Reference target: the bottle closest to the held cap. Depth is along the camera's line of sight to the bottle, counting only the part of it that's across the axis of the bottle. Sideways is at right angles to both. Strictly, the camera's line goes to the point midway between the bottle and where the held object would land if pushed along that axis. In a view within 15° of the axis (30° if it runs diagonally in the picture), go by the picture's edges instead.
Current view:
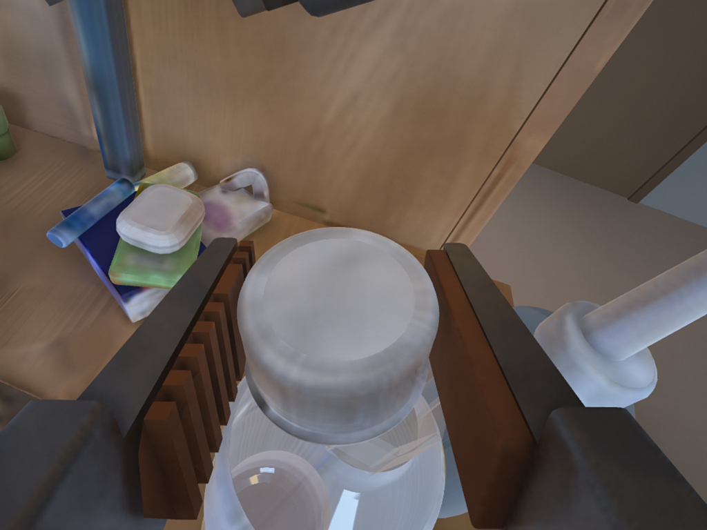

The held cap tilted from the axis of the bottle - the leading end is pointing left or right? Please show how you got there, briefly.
Leading end at (337, 352)
10 mm back along its center line: (338, 320)
If it were straight, that would be at (354, 321)
The difference has a component of 13.7 px left
At about 6.63 px/mm, that's 13.7 / 6.63 = 2.1 mm
Its rear end leans asin(2.1 / 10) = 12° that way, so its leading end points right
=> Right
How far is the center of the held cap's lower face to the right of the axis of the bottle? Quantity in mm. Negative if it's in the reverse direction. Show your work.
Leading end at (337, 352), bottle at (392, 385)
Gap along the axis ≈ 6.1 mm
Pushed straight on, it lands at (328, 367)
Its miss has a component of 61.6 px left
Scale that way ≈ 5.57 px/mm
Offset = 61.6 / 5.57 = 11.1 mm
=> -11.1
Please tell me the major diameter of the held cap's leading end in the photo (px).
181
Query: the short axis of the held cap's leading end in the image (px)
165
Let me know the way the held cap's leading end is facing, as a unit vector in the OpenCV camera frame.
[-0.05, 0.65, 0.76]
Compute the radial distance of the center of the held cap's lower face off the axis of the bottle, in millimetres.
12.3
